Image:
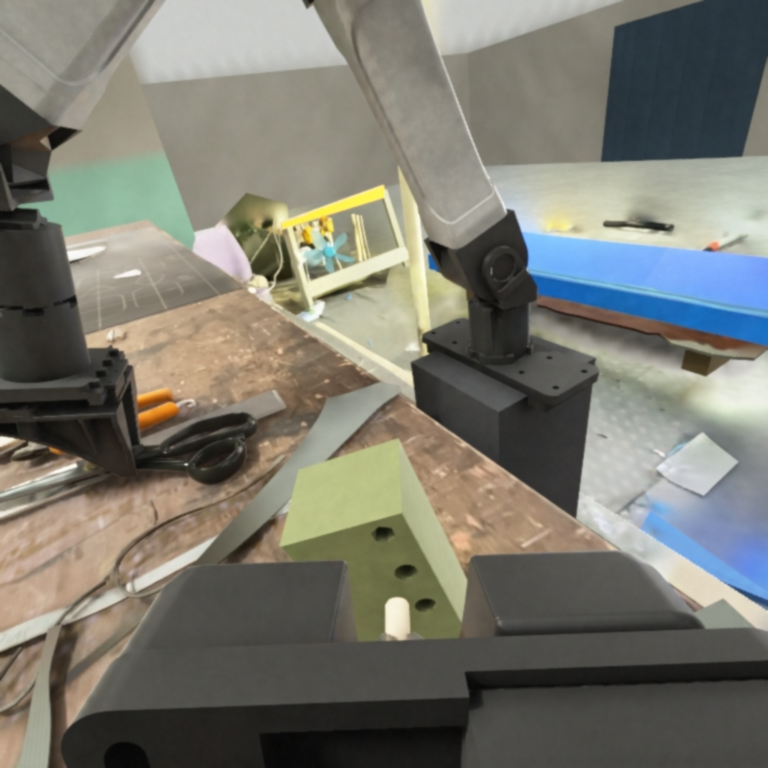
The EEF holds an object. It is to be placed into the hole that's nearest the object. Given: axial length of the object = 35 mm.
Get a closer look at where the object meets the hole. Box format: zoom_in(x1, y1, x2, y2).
zoom_in(320, 520, 480, 680)
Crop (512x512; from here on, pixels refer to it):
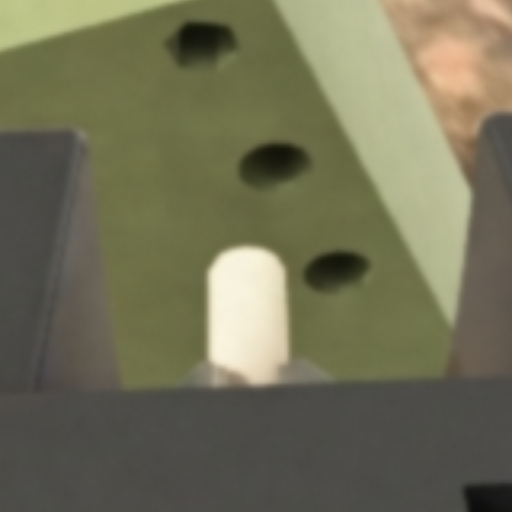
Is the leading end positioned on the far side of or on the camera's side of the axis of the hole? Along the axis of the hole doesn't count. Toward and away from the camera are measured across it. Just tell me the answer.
Camera's side
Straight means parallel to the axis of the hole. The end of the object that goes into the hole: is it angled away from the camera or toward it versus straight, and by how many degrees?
Toward the camera, 13°
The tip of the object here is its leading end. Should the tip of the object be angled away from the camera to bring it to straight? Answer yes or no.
yes
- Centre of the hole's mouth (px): (275, 167)
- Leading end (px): (246, 256)
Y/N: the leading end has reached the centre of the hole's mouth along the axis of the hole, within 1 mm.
No
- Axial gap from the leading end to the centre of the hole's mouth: 15.1 mm
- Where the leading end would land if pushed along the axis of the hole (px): (243, 137)
